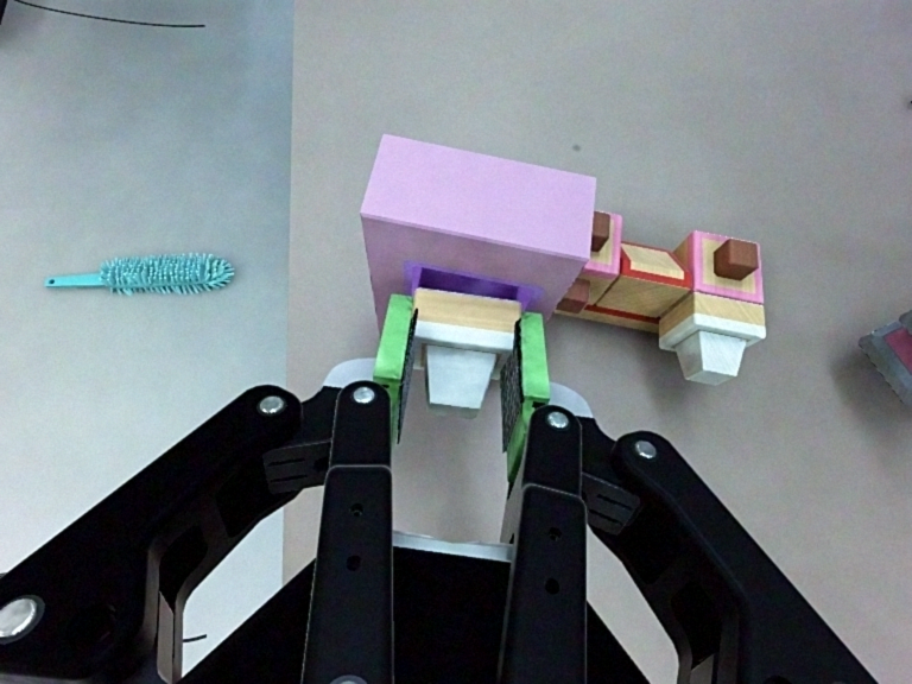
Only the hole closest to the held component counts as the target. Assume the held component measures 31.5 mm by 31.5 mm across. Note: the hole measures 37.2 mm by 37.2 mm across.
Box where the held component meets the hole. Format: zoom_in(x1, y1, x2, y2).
zoom_in(300, 220, 590, 510)
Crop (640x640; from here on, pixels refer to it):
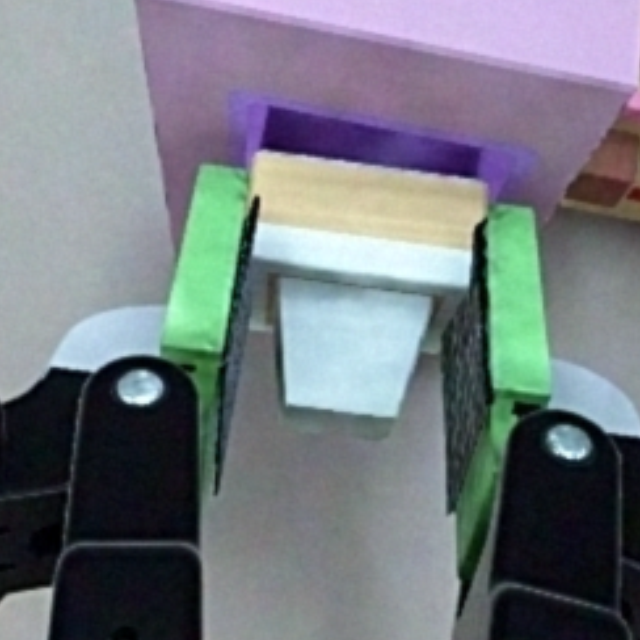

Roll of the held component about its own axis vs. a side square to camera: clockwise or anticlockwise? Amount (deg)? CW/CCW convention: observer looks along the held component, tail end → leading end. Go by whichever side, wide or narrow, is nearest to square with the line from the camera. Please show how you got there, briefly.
Across its leading end, its midline runs from (253, 194) to (468, 223)
Square to the camera, that would run from (253, 196) to (469, 221)
So it's rolled about 3° clockwise
Final answer: clockwise, 3 degrees

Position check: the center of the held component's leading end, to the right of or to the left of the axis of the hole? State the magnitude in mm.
left, 0.4 mm

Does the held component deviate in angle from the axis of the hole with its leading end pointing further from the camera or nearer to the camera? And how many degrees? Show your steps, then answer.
Leading end at (361, 209)
30 mm back along its center line: (338, 410)
If it were straight, that would be at (324, 408)
The difference has a component of 0.6 px further from the camera
At about 1.76 px/mm, that's 0.6 / 1.76 = 0.3 mm
Its tail end leans asin(0.3 / 30) = 1° that way, so its leading end points nearer to the camera
Final answer: nearer, 1 degree

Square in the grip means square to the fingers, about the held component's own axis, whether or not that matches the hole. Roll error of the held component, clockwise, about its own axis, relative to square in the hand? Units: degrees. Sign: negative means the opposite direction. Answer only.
0

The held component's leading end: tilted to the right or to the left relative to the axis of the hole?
left

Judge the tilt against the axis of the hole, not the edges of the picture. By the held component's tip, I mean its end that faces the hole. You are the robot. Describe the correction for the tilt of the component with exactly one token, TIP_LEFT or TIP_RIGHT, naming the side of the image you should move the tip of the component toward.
TIP_RIGHT

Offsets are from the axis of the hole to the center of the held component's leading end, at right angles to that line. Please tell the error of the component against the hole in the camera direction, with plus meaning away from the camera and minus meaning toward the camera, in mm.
-3.3 mm

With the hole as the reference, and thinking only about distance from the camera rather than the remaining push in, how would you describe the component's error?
Closer to the camera than the target
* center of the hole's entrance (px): (367, 187)
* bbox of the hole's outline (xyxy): [245, 101, 519, 256]
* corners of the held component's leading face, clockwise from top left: (254, 145), (491, 178), (449, 261), (253, 235)
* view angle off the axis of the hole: 64 degrees
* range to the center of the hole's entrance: 15.9 cm

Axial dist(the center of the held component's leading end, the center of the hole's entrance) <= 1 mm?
no
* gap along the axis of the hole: 5.3 mm
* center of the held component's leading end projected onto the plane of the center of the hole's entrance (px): (367, 177)
